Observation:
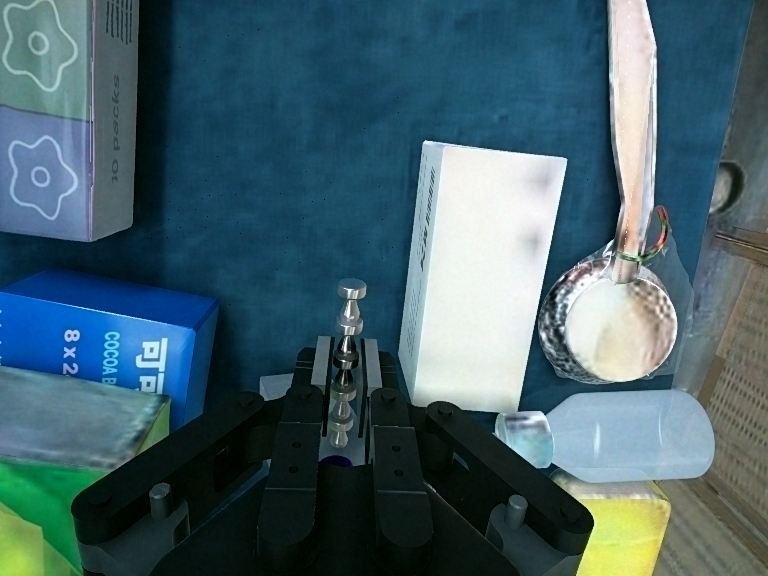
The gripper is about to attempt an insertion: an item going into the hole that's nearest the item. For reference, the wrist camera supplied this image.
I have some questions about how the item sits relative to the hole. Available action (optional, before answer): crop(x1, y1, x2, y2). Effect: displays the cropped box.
crop(270, 360, 410, 500)
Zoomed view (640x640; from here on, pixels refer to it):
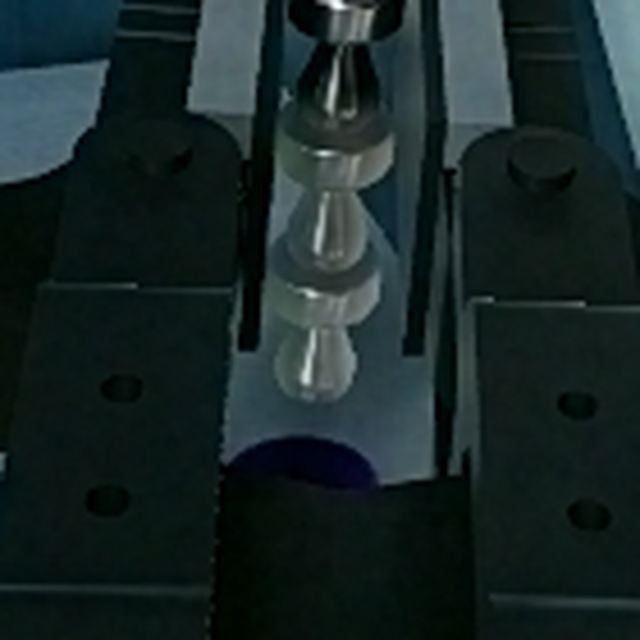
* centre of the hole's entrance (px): (300, 482)
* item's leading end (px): (313, 385)
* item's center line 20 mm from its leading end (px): (327, 218)
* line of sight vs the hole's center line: 54.3°
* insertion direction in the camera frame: [-0.08, 0.96, 0.28]
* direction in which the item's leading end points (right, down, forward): [-0.10, 0.91, 0.40]
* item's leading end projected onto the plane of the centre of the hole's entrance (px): (308, 459)
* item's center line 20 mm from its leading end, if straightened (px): (325, 201)

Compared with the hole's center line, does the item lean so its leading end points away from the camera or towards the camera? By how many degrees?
7.8° away

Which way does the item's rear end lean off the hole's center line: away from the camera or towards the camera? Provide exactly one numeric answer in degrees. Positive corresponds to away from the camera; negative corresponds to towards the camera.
-7.8

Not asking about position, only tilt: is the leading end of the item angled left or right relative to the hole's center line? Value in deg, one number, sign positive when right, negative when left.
-0.9

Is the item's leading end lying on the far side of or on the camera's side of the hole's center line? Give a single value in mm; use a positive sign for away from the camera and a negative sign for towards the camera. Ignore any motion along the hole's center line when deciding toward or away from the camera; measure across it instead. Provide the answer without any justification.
3.7

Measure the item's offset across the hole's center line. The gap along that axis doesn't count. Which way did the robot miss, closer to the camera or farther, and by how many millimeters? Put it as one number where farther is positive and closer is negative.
+3.7 mm
